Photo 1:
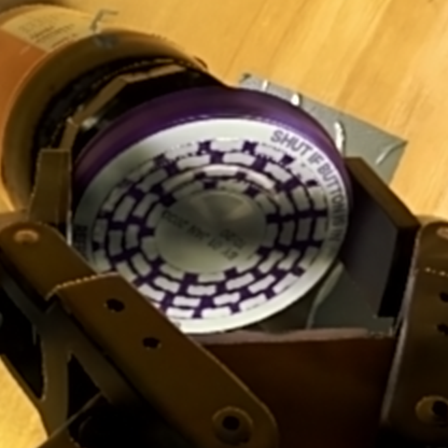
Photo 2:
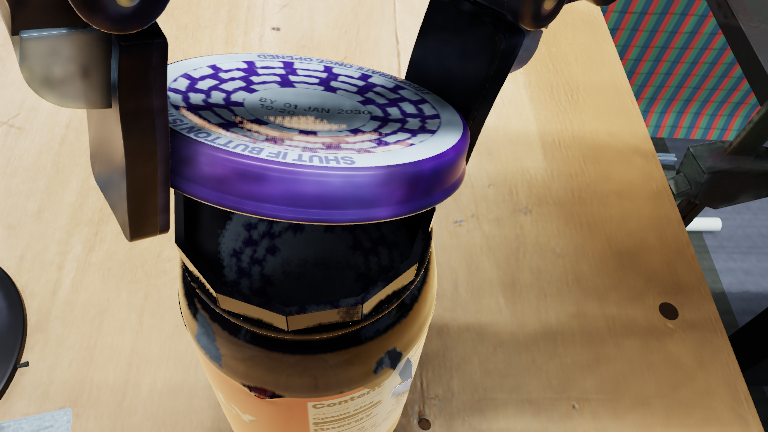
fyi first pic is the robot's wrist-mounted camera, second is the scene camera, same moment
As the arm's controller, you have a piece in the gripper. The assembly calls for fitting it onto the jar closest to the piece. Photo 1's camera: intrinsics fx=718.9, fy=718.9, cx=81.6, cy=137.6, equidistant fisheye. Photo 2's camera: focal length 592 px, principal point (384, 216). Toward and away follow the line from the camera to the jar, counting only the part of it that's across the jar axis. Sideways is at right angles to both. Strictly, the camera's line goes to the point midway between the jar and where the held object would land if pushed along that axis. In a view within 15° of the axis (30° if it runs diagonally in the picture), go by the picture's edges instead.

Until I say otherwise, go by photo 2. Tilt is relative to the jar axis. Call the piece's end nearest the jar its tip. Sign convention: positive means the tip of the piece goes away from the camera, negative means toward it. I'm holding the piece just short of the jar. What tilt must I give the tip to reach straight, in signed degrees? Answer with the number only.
25

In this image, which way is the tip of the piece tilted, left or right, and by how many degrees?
Left, 8 degrees

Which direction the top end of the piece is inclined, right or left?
It is inclined to the right.

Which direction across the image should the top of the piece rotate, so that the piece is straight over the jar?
Left
